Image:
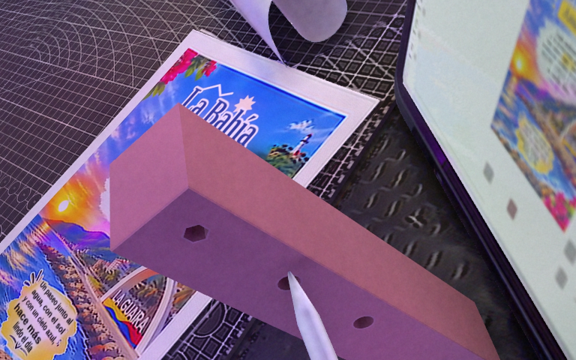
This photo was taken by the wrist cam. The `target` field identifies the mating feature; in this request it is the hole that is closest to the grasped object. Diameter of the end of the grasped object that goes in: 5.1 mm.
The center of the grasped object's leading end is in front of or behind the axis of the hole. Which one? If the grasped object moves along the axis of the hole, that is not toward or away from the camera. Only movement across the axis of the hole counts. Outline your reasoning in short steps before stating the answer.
Leading end at (289, 272), hole at (289, 283)
Gap along the axis ≈ 3.1 mm
Pushed straight in, it lands at (287, 263)
Its miss has a component of 19.1 px toward the viewer
Scale that way ≈ 2.02 px/mm
Offset = 19.1 / 2.02 = 9.5 mm
Answer: in front
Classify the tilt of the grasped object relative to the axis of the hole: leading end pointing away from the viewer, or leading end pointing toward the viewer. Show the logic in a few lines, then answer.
If it were straight, the grasped object would be seen about 54° from end-on
It's seen about 45° from end-on
Its rear end leans 54 - 45 = 9° toward the viewer, so its leading end points away from the viewer
Answer: away
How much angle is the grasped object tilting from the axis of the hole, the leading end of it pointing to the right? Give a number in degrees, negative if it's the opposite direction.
-6
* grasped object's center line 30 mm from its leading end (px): (321, 350)
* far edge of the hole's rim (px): (290, 289)
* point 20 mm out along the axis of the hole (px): (302, 340)
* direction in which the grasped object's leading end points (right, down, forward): [-0.27, -0.56, 0.79]
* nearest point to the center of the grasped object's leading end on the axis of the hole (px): (291, 291)
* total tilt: 11°
